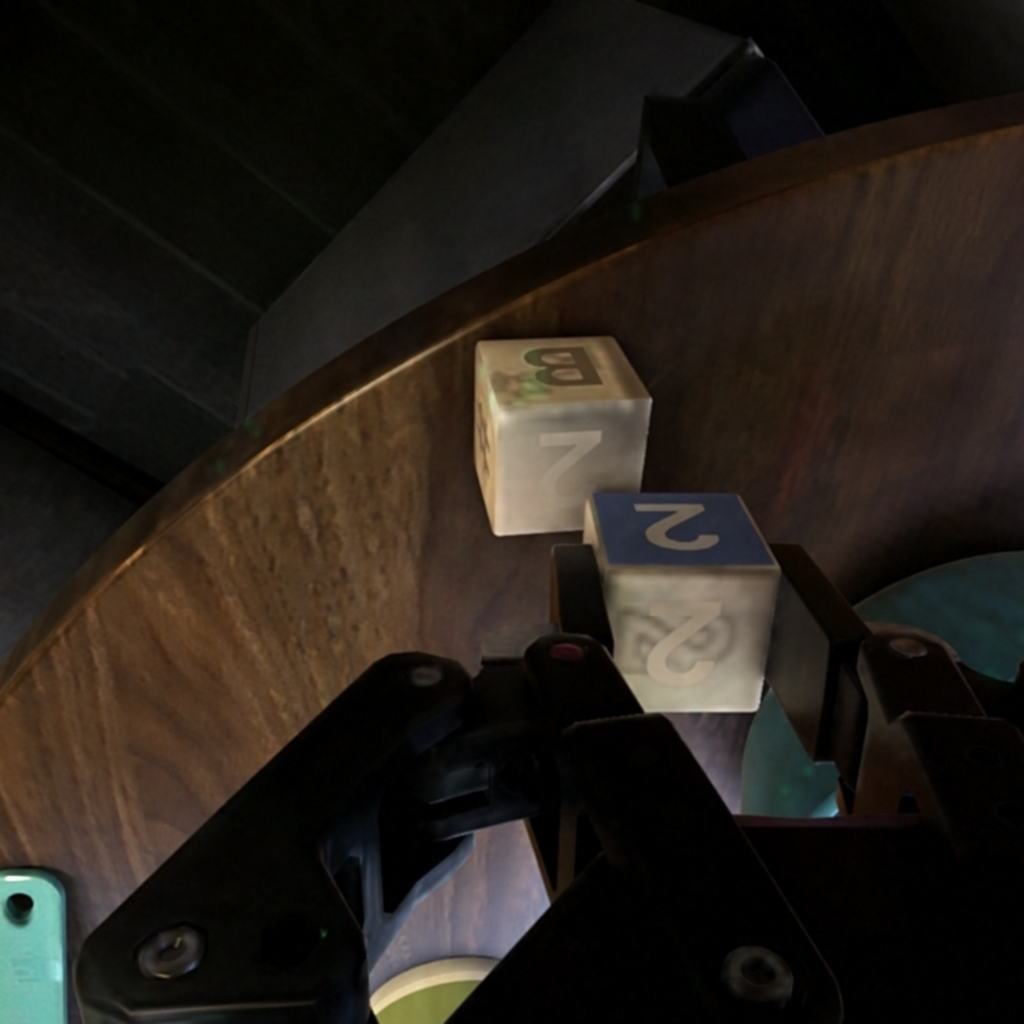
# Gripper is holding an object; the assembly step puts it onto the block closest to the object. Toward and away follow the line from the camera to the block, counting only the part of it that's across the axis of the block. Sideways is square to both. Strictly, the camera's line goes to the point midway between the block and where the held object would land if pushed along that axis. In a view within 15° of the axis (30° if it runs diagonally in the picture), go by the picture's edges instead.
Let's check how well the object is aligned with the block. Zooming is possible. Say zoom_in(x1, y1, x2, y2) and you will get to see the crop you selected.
zoom_in(420, 320, 960, 860)
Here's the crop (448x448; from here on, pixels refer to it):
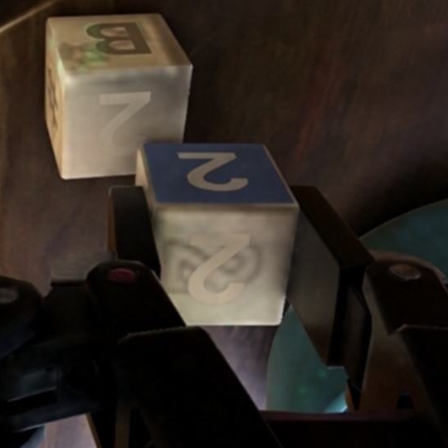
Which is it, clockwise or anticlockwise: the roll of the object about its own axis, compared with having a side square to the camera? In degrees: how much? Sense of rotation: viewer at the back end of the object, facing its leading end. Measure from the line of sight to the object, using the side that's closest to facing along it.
Clockwise, 21°
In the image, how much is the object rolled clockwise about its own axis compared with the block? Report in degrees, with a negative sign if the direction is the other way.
0
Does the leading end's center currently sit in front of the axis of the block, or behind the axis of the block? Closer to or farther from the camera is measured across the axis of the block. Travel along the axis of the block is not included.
Behind
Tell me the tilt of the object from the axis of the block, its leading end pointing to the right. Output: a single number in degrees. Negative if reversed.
4
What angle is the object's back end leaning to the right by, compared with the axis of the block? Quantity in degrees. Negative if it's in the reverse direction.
-4
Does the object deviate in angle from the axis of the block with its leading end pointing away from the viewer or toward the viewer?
Away
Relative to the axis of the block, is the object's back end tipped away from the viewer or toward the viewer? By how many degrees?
Toward, 10°
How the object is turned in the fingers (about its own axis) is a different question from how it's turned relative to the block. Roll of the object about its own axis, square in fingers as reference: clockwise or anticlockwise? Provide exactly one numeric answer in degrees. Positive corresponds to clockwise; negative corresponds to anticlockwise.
0
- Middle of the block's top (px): x=125, y=124
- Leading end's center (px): x=195, y=198
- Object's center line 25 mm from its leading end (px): x=215, y=257
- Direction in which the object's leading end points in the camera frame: [-0.03, -0.44, 0.90]
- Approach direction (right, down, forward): [-0.17, -0.56, 0.81]
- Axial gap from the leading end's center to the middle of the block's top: 9 mm
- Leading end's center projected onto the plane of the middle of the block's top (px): x=185, y=177
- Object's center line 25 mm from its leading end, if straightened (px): x=230, y=269
